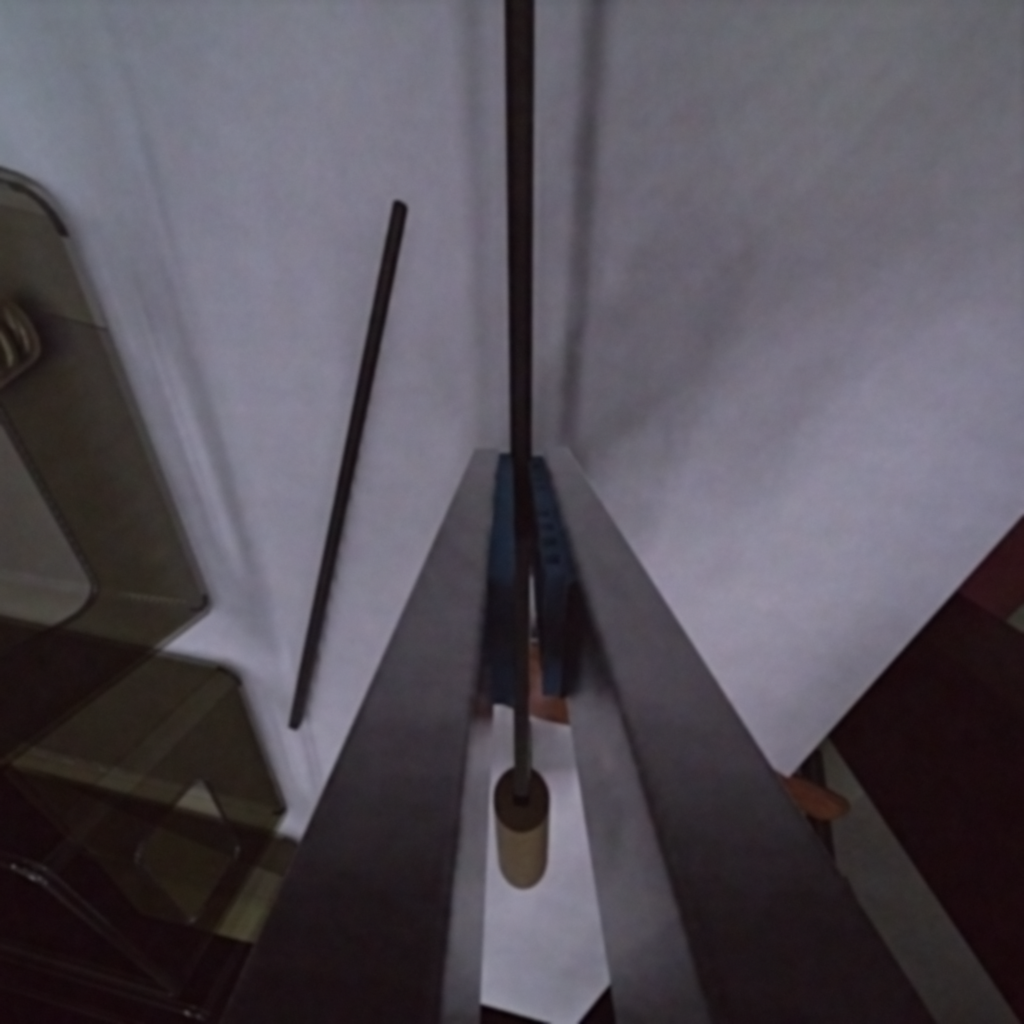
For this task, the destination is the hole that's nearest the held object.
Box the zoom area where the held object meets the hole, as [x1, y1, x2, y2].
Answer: [490, 740, 590, 840]
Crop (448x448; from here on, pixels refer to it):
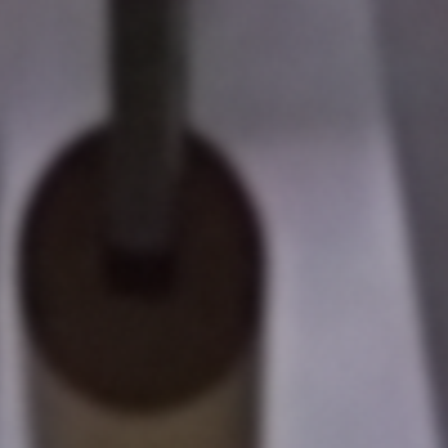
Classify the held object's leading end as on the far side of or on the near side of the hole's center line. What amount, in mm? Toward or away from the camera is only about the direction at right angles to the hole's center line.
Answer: 2.1 mm to the far side
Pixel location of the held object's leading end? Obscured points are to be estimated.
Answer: (143, 214)
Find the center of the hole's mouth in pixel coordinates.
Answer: (140, 253)
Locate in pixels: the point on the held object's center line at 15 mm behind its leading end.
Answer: (143, 118)
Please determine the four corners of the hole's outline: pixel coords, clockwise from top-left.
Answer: (107, 206), (180, 214), (175, 302), (99, 293)
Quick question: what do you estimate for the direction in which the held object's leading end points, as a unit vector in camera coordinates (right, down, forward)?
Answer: [0.01, 0.90, 0.44]
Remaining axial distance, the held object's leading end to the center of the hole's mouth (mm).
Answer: 1.7 mm
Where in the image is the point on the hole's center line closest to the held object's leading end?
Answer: (140, 242)
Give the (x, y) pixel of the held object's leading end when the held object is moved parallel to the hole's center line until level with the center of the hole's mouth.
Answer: (143, 225)
